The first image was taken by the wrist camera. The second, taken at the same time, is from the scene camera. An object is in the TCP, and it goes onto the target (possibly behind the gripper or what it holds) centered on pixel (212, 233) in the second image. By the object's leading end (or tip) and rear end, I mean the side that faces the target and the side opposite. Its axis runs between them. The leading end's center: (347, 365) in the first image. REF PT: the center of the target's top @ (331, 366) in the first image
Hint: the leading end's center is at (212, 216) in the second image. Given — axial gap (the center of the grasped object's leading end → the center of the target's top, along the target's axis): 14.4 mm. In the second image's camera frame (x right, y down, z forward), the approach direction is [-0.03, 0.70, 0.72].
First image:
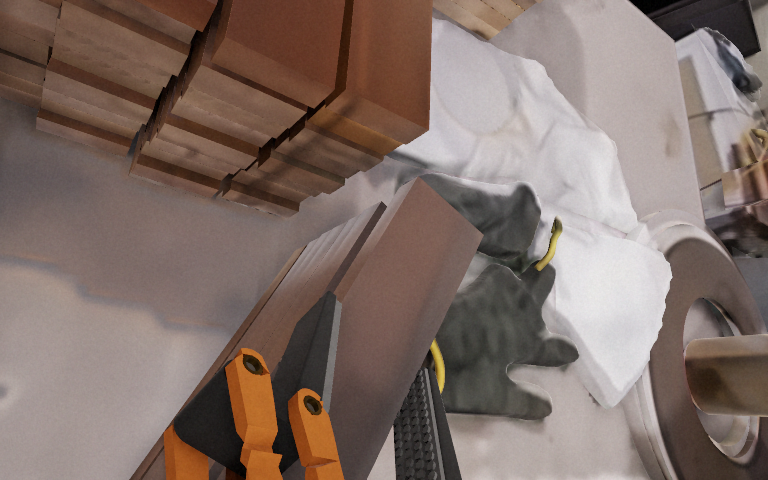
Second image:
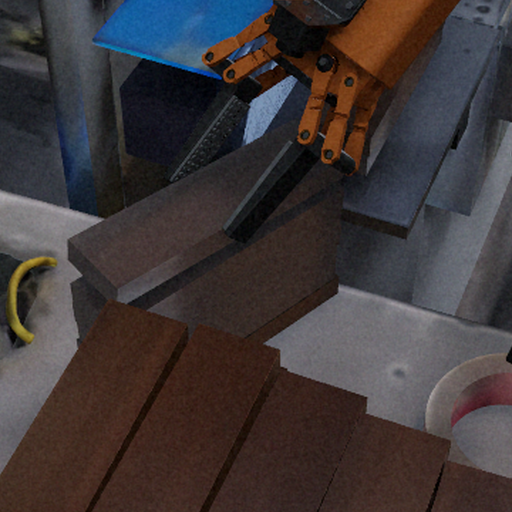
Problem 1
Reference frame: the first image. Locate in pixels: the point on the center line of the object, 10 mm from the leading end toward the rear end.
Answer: (358, 364)

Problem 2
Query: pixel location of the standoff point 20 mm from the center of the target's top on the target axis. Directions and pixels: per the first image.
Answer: (355, 365)

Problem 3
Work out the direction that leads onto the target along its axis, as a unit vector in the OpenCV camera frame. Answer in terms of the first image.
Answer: [-0.58, 0.23, 0.78]

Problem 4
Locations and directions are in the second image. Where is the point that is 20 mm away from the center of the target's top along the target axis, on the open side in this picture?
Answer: (211, 209)

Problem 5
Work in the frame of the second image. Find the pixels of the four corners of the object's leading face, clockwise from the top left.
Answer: (67, 259), (293, 137), (342, 177), (116, 309)

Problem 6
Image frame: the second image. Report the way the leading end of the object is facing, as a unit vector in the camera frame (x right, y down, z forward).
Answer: [-0.13, 0.68, 0.72]

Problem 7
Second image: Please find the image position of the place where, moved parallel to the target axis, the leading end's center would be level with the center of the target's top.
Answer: (212, 233)

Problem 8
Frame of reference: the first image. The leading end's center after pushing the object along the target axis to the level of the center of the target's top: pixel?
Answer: (331, 366)

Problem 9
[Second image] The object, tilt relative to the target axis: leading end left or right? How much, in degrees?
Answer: 6° left

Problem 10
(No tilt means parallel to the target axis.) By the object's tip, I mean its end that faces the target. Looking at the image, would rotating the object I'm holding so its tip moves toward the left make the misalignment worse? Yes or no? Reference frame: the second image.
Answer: Yes

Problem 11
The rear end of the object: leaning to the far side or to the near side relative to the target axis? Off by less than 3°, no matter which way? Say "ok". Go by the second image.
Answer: ok

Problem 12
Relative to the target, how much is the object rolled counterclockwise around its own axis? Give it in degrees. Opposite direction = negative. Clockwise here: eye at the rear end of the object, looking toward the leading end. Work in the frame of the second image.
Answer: 1

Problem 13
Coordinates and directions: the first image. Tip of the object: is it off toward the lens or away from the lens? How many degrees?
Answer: Away from the lens, 6°

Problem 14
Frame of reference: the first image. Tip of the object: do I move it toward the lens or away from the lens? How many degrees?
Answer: Toward the lens, 6°
